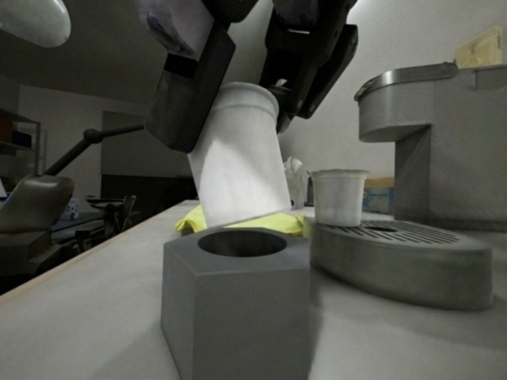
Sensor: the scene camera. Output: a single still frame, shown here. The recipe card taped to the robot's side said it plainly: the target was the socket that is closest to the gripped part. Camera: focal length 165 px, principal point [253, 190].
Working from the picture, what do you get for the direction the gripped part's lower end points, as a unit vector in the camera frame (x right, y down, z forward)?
[0.24, 0.96, -0.15]

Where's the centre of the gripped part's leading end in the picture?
[250, 219]

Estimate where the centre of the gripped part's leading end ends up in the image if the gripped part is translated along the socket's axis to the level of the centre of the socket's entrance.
[249, 243]

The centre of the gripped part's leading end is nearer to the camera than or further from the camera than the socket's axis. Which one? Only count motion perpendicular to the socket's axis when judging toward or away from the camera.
nearer

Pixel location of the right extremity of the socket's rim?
[286, 241]

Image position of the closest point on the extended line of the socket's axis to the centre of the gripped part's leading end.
[243, 217]

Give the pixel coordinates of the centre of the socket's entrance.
[243, 240]

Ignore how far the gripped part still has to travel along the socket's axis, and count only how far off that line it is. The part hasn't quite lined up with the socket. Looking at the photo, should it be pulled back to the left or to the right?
It should be pulled back to the left.

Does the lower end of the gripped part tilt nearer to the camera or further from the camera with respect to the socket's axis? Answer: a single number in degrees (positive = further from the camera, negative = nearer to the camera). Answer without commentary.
-8.5

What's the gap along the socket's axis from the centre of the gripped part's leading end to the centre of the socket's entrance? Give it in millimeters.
10.3 mm

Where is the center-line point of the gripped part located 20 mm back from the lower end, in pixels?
[240, 175]

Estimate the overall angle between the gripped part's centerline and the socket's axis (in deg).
17.2
